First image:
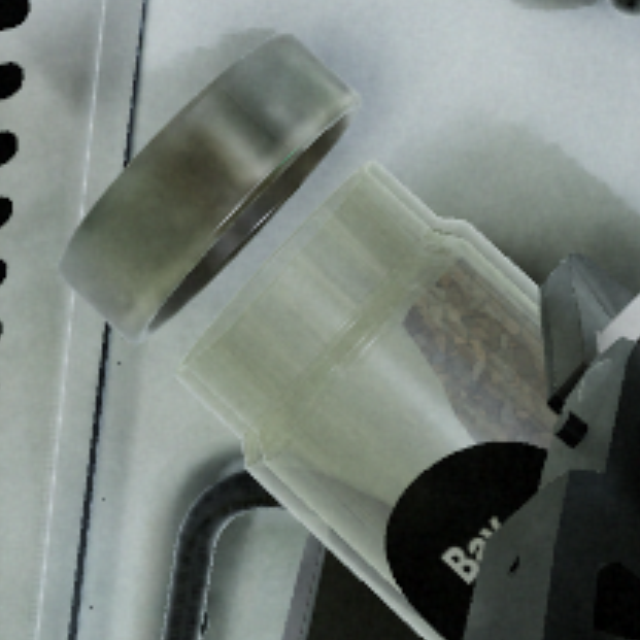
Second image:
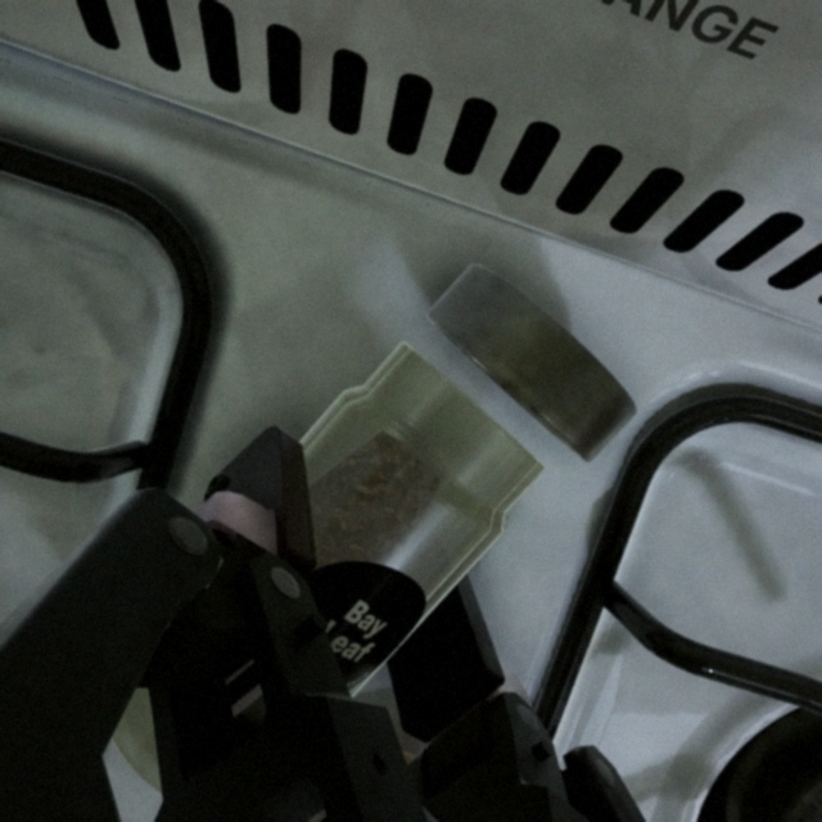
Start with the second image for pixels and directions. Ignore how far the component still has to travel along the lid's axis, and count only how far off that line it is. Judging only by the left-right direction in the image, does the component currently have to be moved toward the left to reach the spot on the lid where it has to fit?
No

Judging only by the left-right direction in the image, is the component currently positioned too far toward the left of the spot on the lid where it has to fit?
Yes

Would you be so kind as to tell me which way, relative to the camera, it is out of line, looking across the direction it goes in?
Toward the camera

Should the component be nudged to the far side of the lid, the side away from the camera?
Yes
